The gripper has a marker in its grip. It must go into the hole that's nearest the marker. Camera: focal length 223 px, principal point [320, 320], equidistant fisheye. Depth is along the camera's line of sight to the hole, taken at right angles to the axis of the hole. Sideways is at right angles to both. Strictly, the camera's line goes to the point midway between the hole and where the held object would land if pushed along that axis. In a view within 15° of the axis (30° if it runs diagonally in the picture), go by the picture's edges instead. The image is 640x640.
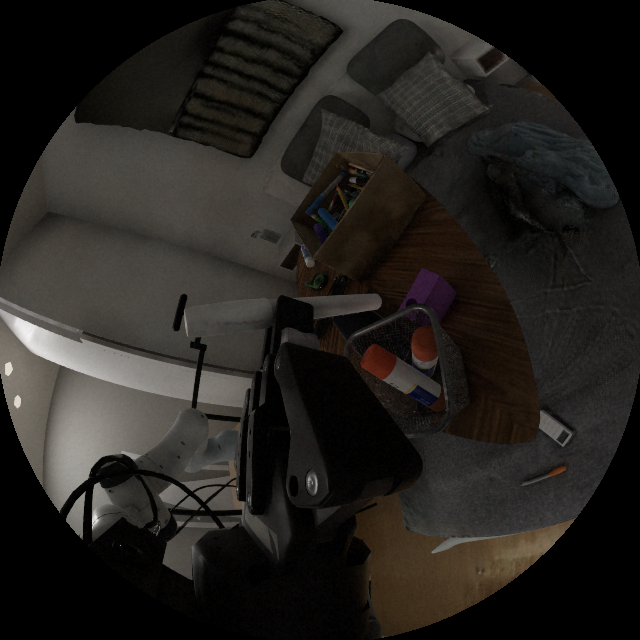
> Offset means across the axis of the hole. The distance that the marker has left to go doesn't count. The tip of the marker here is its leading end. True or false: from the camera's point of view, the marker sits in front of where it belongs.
True
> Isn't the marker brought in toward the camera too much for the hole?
Yes
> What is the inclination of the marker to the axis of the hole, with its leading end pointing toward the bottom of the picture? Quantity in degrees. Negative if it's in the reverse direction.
-18
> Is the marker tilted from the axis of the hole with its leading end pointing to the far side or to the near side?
Far side
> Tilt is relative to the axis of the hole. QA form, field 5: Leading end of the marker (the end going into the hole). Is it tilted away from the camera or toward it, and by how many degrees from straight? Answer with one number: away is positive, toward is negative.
14°
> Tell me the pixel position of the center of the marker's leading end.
[375, 301]
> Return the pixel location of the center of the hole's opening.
[411, 304]
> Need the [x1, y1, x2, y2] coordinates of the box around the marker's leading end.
[369, 293, 382, 309]
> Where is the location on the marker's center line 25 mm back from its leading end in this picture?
[356, 303]
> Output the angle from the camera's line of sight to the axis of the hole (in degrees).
37
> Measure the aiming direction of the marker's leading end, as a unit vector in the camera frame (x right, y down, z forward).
[0.78, -0.12, 0.61]
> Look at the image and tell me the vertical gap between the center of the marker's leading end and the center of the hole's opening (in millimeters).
65.5
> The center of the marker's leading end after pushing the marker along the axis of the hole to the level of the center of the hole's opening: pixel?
[414, 321]
